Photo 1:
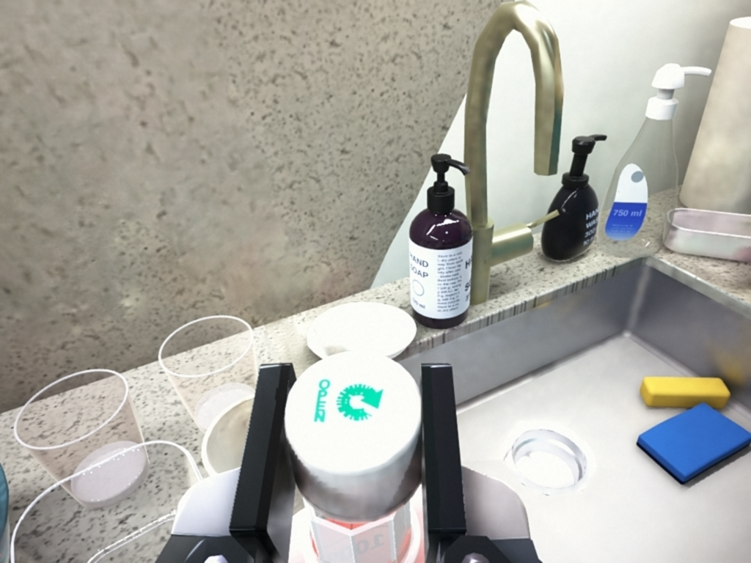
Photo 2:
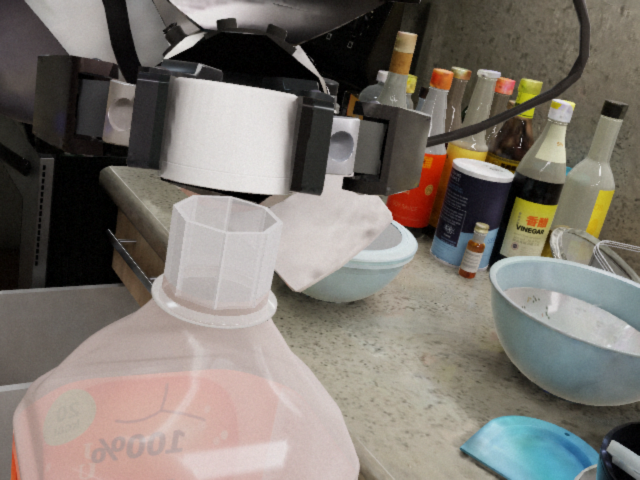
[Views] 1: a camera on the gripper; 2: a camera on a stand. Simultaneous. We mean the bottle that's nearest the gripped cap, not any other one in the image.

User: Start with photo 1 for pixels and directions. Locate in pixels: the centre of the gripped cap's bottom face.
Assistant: (359, 455)
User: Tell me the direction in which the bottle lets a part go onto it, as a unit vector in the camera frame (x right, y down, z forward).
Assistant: [0.06, 0.83, 0.56]
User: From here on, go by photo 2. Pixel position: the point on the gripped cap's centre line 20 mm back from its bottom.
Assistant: (235, 100)
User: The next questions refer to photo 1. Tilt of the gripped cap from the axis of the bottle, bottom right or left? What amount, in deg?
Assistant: 0 degrees
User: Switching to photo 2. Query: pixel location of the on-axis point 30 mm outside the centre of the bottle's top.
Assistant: (247, 95)
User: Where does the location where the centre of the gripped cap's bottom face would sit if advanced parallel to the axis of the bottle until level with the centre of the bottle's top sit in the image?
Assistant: (220, 215)
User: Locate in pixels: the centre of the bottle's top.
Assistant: (228, 213)
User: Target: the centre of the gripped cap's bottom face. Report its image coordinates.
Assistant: (225, 183)
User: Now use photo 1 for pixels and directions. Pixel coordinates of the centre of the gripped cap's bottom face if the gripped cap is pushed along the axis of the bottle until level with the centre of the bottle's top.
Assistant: (362, 476)
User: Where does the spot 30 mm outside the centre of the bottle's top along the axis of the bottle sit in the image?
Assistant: (342, 400)
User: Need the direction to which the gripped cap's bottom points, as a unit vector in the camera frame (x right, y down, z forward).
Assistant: [0.03, 0.69, 0.72]
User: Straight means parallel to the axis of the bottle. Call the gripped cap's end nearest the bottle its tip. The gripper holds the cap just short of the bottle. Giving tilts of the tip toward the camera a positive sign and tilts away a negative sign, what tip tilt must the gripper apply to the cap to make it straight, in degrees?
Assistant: +12°
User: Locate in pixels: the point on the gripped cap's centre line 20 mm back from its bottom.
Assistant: (354, 414)
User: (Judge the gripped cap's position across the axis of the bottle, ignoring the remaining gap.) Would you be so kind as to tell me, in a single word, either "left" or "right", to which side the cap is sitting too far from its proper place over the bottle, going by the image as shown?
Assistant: right
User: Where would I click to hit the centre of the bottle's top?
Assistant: (354, 483)
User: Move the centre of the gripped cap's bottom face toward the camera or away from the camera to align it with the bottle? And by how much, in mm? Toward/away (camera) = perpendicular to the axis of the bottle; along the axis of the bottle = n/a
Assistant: Toward, 2 mm
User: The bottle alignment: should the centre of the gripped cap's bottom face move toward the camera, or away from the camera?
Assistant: Toward
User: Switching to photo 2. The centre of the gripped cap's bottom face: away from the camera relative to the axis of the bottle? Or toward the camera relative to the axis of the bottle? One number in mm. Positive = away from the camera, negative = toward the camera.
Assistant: -2
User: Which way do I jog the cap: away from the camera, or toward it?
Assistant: away
